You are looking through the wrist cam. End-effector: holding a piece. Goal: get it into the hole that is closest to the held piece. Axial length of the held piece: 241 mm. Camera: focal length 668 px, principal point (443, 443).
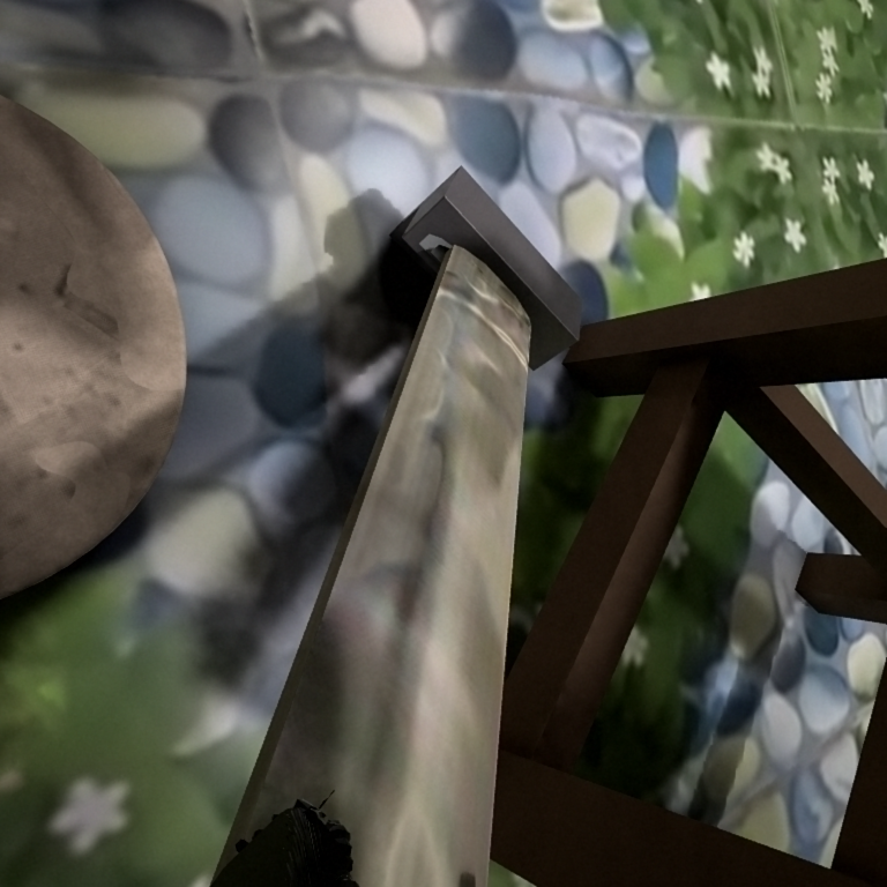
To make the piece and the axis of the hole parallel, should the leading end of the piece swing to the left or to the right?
Right

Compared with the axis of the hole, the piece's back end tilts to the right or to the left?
Right

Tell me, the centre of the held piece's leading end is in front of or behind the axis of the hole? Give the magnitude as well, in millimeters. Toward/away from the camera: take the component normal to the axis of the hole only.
5.4 mm in front

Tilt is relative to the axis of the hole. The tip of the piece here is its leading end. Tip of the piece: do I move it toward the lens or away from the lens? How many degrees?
Toward the lens, 5°

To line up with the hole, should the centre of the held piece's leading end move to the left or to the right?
Left

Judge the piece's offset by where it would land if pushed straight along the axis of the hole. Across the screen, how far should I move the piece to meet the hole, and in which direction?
6.2 mm to the left

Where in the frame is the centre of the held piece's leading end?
(493, 287)

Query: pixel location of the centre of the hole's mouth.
(477, 285)

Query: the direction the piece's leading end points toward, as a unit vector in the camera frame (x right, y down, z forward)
[0.14, -0.58, 0.80]

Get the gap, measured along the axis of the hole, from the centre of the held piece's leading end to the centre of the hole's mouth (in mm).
7.3

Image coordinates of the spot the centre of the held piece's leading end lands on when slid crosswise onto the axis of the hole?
(474, 294)

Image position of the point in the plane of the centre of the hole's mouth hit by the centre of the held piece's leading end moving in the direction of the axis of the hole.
(495, 279)

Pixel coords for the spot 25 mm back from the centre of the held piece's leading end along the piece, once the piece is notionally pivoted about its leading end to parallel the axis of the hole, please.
(483, 317)
